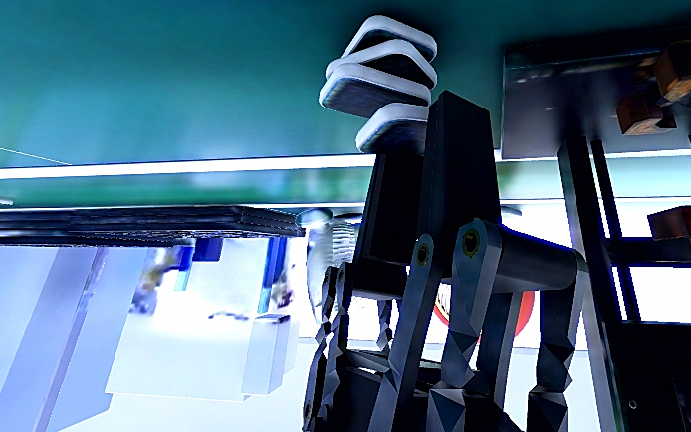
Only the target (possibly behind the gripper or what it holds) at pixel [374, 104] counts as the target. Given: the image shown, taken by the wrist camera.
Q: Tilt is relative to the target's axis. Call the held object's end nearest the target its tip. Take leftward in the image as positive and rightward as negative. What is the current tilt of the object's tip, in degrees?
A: 10°
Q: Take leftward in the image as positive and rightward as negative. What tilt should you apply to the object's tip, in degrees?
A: -10°
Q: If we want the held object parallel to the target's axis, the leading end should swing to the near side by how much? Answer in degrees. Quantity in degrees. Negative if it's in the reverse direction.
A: 3
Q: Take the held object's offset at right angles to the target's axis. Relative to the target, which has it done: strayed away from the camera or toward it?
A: toward
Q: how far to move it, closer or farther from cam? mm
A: farther, 2.6 mm
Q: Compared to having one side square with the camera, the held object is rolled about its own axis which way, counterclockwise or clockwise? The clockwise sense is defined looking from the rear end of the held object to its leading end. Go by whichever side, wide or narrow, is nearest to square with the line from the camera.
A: clockwise
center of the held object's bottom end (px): (412, 120)
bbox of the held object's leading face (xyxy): [358, 97, 466, 136]
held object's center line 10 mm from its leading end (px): (416, 139)
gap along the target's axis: 8.4 mm
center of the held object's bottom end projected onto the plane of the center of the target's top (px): (412, 104)
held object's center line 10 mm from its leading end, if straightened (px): (412, 140)
